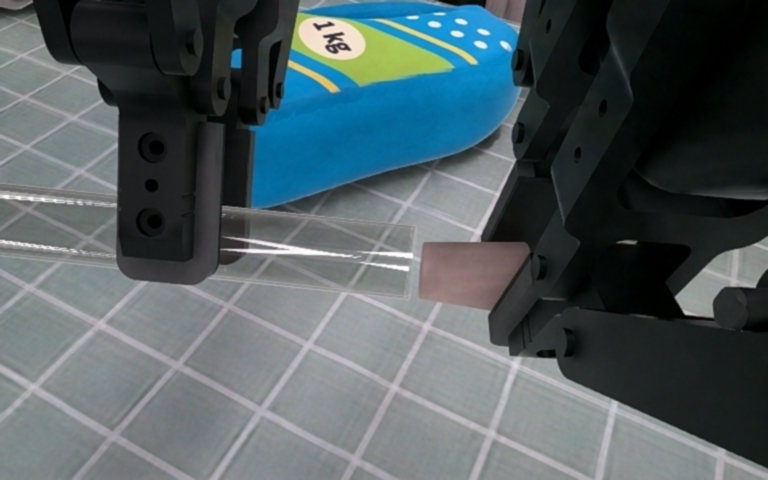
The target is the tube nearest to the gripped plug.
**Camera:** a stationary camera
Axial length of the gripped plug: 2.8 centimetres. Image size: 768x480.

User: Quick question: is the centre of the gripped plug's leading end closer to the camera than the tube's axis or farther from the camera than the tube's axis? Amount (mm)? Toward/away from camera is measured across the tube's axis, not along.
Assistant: Can't tell exactly from this view: probably between 0.0 mm and 30.0 mm farther. A closer look or another angle would help.
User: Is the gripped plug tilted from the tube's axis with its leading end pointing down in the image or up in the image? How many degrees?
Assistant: down, 1 degree
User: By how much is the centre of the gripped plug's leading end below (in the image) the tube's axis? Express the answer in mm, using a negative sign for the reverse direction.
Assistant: 1.7
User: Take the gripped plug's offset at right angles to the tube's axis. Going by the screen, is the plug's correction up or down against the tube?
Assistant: The correction is up on the screen.
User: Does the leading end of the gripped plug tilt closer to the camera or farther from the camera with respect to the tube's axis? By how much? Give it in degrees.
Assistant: 0 degrees
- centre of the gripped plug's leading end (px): (420, 270)
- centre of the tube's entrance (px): (413, 262)
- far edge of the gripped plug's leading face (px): (419, 269)
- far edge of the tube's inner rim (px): (411, 262)
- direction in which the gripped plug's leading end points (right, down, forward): [-1.00, -0.08, 0.03]
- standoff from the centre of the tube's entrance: 2.5 mm
